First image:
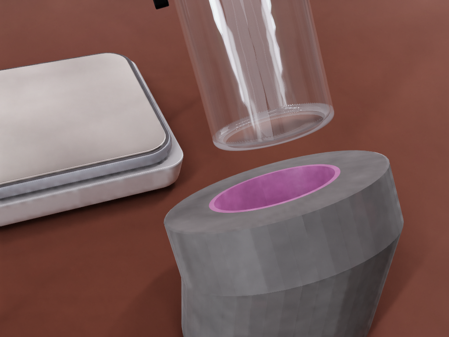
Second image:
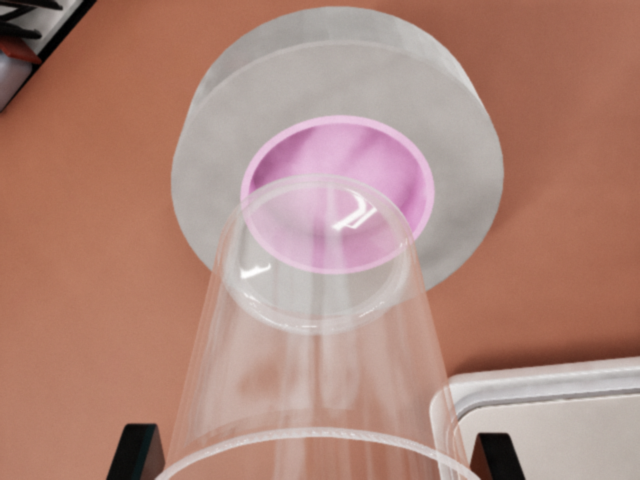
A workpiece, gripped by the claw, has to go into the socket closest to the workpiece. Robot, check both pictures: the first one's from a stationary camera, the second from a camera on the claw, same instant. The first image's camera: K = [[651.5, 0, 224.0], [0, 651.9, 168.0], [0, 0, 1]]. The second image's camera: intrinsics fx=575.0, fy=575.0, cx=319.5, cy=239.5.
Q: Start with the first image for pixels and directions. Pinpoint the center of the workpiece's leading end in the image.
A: (274, 130)
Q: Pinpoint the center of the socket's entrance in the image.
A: (273, 187)
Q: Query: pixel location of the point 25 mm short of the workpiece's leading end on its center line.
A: (262, 85)
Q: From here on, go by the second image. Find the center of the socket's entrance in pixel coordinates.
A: (337, 203)
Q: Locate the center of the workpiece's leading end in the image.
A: (316, 255)
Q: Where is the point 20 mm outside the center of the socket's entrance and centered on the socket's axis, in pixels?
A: (340, 236)
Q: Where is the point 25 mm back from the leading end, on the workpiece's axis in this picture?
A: (316, 304)
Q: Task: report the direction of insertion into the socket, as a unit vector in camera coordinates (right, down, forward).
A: [-0.02, -0.63, 0.77]
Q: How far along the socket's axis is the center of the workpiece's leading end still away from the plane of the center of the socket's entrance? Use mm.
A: 29.5 mm
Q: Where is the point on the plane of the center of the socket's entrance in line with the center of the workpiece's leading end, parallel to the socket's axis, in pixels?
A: (315, 204)
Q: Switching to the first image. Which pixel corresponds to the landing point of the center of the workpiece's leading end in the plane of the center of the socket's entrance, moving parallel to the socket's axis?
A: (288, 182)
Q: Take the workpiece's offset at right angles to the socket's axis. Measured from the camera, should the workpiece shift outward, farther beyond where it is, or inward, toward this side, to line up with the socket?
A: Inward
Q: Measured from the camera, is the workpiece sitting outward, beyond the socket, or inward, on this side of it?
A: Outward
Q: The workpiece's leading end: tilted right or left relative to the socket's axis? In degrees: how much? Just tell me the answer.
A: 1° left
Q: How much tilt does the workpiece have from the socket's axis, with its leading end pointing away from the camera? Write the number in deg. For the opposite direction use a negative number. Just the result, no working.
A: 4
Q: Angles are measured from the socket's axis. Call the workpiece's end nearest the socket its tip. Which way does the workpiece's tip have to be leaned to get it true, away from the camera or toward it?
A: Toward
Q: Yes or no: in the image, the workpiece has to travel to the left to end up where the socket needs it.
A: Yes
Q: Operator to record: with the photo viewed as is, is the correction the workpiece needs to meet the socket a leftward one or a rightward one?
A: Leftward
